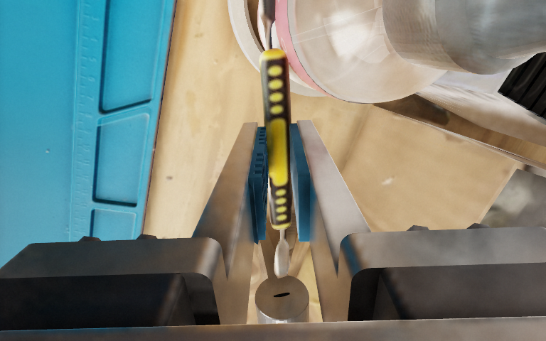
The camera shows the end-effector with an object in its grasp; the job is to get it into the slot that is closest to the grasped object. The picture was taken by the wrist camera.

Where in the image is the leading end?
(282, 277)

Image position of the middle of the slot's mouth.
(281, 295)

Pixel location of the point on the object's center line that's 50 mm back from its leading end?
(278, 201)

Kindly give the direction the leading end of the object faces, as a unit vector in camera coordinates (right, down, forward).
[0.04, 0.88, 0.47]

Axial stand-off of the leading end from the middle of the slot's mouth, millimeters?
8 mm

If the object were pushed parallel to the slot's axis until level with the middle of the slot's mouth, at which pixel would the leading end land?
(282, 287)

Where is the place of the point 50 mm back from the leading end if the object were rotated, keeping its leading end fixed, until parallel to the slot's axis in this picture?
(278, 198)

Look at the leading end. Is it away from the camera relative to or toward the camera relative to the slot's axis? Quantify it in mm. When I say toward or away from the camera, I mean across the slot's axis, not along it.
Away, 5 mm

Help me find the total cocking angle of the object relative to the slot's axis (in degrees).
3 degrees
